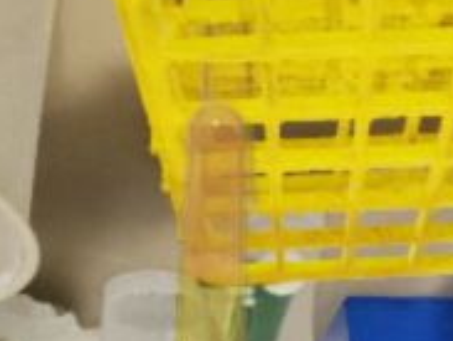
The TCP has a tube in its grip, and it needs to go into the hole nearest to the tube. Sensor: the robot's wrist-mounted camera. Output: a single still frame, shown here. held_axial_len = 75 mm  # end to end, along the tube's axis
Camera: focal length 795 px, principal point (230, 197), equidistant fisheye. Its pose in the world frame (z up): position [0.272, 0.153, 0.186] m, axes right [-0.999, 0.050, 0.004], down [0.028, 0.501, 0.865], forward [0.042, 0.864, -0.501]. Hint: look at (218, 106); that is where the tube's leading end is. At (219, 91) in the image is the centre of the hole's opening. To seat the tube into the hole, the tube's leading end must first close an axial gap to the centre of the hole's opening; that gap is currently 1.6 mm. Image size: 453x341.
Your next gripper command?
Shift the tube 2.7 mm towards the camera. Then guide it straight in.
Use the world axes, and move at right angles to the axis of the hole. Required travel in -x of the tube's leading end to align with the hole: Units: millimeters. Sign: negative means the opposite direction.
0.3
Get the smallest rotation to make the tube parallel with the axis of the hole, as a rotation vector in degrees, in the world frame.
[-2, -1, 0]
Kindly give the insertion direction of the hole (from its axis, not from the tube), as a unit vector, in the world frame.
[0.00, 0.00, -1.00]
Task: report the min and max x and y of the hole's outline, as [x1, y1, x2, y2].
[170, 61, 264, 119]
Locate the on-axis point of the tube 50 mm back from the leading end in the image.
(210, 338)
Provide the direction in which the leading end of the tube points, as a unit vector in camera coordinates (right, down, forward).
[0.02, -0.85, 0.53]
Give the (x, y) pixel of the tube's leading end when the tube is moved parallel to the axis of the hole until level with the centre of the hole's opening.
(218, 99)
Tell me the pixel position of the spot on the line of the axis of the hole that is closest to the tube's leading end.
(219, 97)
